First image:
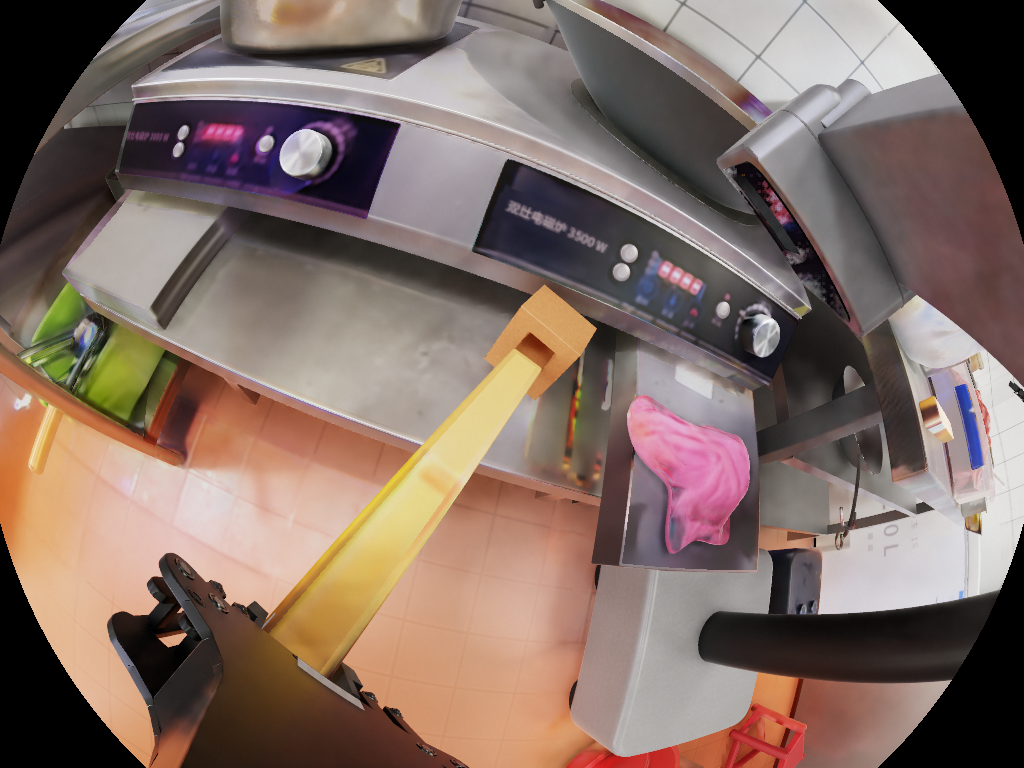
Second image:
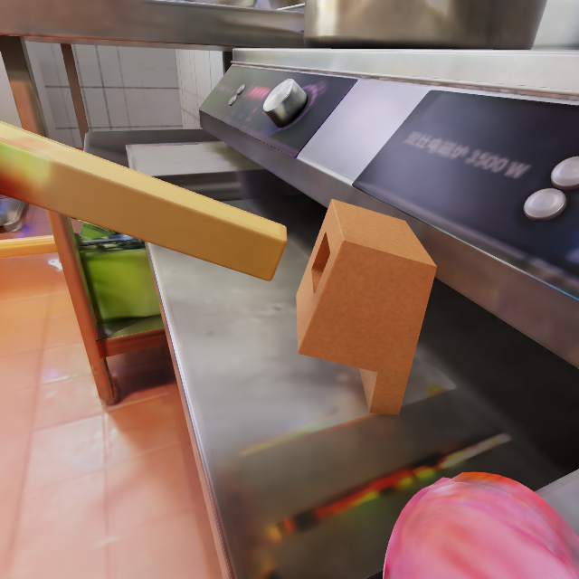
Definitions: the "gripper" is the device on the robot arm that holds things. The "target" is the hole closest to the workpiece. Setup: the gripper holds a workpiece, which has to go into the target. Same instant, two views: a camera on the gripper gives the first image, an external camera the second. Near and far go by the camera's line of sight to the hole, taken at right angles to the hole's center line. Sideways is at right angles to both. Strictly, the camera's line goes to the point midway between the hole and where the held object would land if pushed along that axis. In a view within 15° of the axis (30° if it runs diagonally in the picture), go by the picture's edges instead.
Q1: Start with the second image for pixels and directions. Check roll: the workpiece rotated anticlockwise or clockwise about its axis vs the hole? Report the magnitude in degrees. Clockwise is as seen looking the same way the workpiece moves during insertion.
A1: anticlockwise, 5°

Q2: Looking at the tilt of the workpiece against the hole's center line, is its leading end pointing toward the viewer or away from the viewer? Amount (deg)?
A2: away, 2°

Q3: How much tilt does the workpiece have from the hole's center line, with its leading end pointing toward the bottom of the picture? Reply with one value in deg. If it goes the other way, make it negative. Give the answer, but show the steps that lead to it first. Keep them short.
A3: Leading end at (280, 253)
50 mm back along its center line: (182, 219)
If it were straight, that would be at (181, 226)
The difference has a component of 7.1 px toward the top of the picture
At about 2.08 px/mm, that's 7.1 / 2.08 = 3.4 mm
Its back end leans asin(3.4 / 50) = 4° that way, so its leading end points toward the bottom of the picture
So: +4

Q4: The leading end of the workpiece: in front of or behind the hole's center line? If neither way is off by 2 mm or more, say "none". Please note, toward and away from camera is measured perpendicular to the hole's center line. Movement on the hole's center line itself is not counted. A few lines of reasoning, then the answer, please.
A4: The second image: leading end at (280, 253), hole at (320, 262)
The first image: leading end at (521, 367), hole at (534, 352)
Let g be the gap along the axis, d the offset away from the second image's camera, and s the offset downward in the second image
s ≈ 1.2 mm
In the second image it looks 20.6 mm out along the axis: 0.98 g + 0.21 d = 20.6
In the first image it looks -0.6 mm across the axis (right is positive): -0.91 d + 0.4 s = -0.6
Solving: g = 20.8 mm, d = 1.2 mm
So: none

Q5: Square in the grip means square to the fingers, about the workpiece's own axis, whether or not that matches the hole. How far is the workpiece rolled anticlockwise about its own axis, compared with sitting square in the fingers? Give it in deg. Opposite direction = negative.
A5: +13
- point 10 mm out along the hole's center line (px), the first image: (529, 359)
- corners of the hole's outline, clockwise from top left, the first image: (528, 330), (557, 354), (540, 373), (513, 350)
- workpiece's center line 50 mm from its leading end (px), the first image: (489, 408)
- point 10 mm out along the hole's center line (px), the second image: (301, 257)
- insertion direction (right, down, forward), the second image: [0.96, 0.25, 0.15]
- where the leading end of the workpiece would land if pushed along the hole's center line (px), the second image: (318, 264)
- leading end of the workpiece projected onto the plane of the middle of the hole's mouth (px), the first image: (533, 353)
